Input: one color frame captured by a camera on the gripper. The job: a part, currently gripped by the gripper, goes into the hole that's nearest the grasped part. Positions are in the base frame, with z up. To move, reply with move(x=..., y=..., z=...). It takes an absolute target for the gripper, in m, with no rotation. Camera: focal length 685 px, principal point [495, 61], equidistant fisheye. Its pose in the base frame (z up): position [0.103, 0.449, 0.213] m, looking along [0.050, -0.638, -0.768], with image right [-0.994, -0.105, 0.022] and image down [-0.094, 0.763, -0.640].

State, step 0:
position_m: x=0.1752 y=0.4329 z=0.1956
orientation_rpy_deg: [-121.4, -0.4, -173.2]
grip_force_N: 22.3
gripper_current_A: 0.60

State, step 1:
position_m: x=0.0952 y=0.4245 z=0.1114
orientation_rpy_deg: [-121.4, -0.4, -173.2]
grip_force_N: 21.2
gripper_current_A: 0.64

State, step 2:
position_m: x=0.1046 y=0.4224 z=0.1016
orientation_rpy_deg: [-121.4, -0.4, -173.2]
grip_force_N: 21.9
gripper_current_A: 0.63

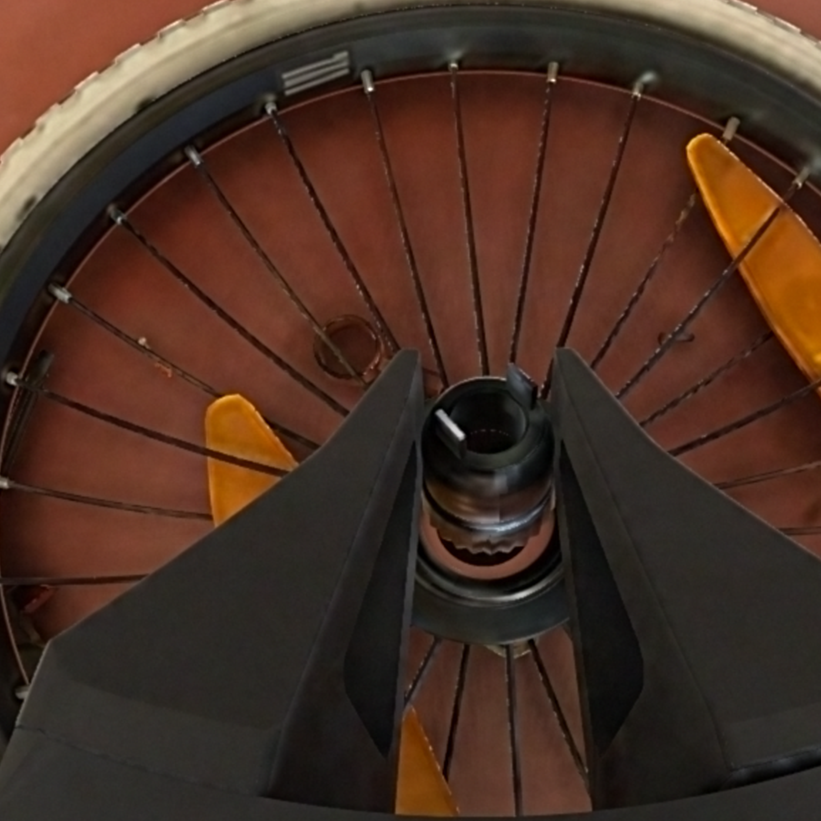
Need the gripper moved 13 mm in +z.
move(x=0.1046, y=0.4224, z=0.1146)
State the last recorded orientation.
[-121.4, -0.4, -173.2]
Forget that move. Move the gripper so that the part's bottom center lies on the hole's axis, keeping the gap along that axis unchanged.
move(x=0.1046, y=0.4243, z=0.1016)
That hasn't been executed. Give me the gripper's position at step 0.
x=0.1752 y=0.4329 z=0.1956
